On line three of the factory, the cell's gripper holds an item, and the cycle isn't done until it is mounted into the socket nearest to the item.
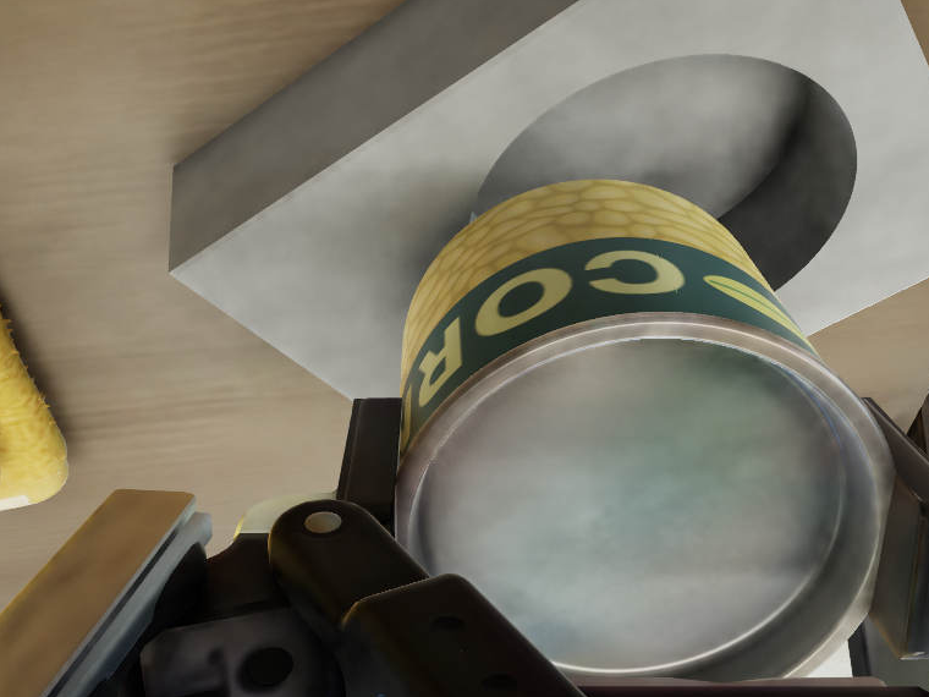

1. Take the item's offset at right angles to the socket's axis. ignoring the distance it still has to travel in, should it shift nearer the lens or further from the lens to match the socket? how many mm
nearer the lens, 10 mm

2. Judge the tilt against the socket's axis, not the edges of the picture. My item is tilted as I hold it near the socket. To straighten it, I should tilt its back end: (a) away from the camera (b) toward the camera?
a

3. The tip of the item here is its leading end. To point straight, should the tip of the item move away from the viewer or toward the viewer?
toward

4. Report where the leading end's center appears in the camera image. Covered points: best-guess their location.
(585, 354)

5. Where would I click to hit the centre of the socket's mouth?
(660, 219)

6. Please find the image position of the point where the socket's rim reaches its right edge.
(857, 154)

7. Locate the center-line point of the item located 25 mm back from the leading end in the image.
(605, 427)

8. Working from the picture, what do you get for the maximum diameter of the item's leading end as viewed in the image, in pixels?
369

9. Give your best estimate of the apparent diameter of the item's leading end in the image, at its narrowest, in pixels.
324

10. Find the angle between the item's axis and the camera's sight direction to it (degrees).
28

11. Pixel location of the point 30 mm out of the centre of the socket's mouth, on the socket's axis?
(710, 351)

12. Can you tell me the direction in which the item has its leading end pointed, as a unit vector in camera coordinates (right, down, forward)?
[0.00, -0.44, 0.90]

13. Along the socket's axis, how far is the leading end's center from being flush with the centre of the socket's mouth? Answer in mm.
15 mm

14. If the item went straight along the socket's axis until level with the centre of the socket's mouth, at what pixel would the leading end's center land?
(567, 289)

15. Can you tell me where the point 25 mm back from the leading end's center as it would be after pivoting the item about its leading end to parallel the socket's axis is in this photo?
(618, 473)
